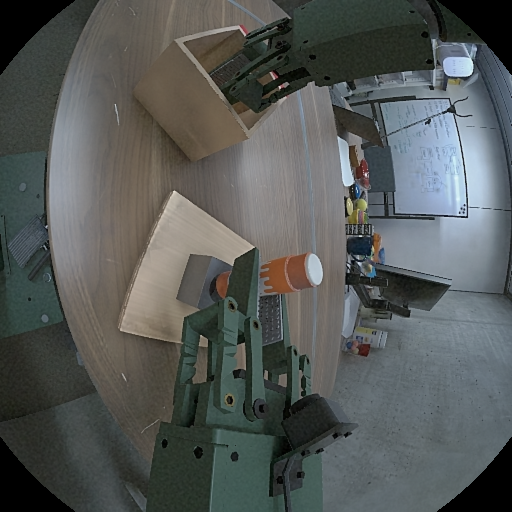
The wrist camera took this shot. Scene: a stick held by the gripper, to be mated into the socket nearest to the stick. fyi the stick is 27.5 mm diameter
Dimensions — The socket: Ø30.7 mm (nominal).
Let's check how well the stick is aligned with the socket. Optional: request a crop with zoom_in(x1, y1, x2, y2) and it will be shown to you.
zoom_in(210, 220, 340, 350)
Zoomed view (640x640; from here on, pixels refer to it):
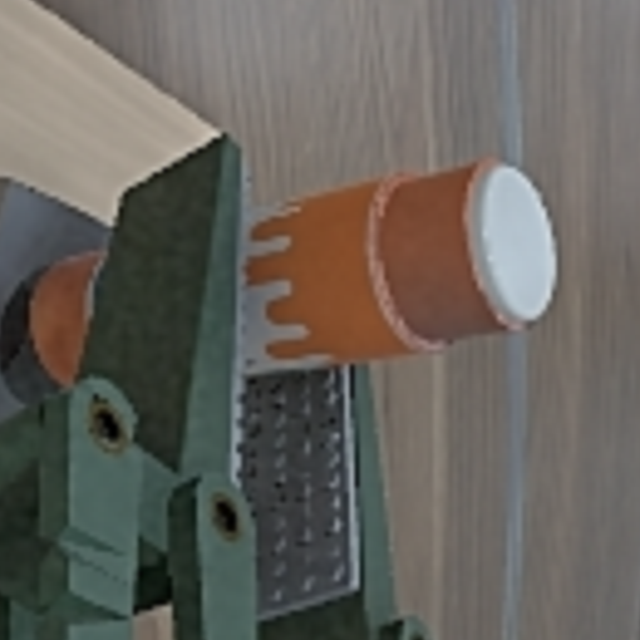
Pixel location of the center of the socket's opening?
[57, 338]
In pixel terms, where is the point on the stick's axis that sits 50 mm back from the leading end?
[280, 289]
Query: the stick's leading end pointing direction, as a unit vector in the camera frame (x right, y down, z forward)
[-0.74, 0.21, 0.64]
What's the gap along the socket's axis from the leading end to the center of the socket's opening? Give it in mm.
5.5 mm
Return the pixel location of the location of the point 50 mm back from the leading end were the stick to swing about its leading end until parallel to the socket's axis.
[287, 370]
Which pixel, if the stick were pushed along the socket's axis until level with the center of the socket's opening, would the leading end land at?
[65, 320]
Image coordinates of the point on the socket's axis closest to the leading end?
[75, 342]
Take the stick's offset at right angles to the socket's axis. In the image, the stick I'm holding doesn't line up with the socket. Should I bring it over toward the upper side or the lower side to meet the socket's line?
lower
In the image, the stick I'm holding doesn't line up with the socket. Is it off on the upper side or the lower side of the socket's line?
upper
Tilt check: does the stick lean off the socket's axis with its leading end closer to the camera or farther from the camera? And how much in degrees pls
farther, 5.2°
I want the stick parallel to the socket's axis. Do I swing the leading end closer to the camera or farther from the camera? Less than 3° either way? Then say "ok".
closer
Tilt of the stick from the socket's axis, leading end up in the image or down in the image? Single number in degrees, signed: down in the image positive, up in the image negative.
14.8
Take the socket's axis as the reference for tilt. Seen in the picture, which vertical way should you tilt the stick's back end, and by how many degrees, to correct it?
Down, 14.8°
